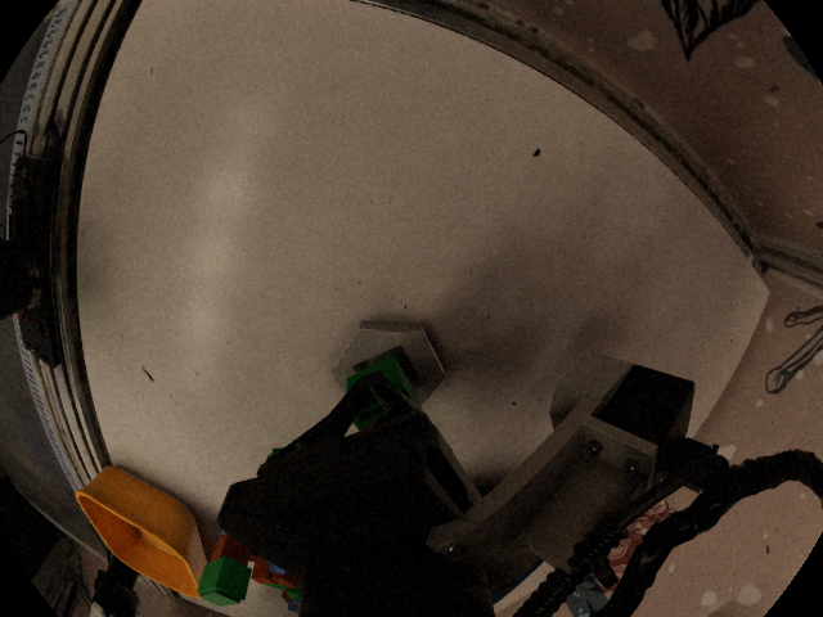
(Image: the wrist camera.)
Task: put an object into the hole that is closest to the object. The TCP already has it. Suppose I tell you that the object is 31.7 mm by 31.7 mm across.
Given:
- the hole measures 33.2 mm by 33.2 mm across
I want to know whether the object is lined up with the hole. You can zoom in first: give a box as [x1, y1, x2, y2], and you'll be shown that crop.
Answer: [310, 300, 460, 450]
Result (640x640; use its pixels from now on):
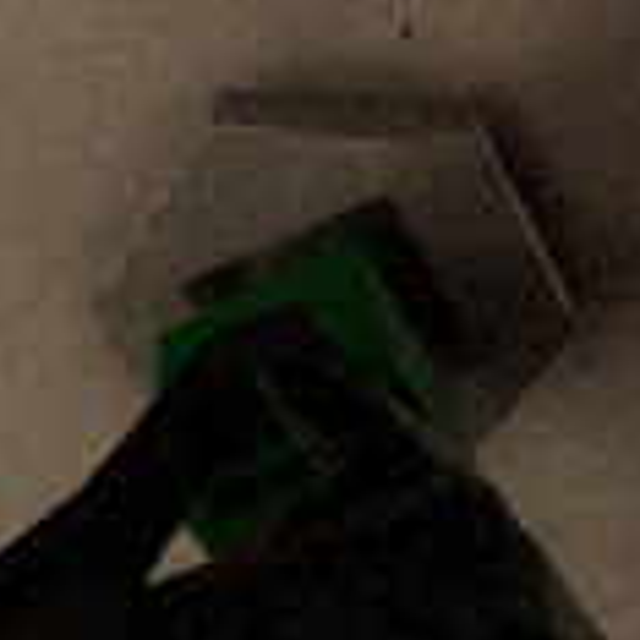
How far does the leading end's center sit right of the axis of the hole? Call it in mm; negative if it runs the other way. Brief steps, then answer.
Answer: Leading end at (307, 369), hole at (334, 327)
Gap along the axis ≈ 7.4 mm
Pushed straight in, it lands at (307, 341)
Its miss has a component of 26.5 px left
Scale that way ≈ 6.8 px/mm
Offset = 26.5 / 6.8 = 3.9 mm
Final answer: -3.9
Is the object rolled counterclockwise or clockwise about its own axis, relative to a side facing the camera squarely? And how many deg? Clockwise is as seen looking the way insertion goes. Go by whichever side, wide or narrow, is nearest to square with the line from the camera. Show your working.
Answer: Across its leading end, its midline runs from (210, 416) to (405, 319)
Square to the camera, that would run from (199, 391) to (415, 345)
So it's rolled about 17° counterclockwise
Final answer: 17 deg counterclockwise
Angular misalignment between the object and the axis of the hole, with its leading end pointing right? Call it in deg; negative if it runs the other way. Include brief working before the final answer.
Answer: Leading end at (307, 369)
10 mm back along its center line: (315, 406)
If it were straight, that would be at (306, 409)
The difference has a component of 8.8 px right
At about 7.33 px/mm, that's 8.8 / 7.33 = 1.2 mm
Its tail end leans asin(1.2 / 10) = 7° that way, so its leading end points left
Final answer: -7
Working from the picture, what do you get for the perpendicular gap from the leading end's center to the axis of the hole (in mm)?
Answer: 4.6
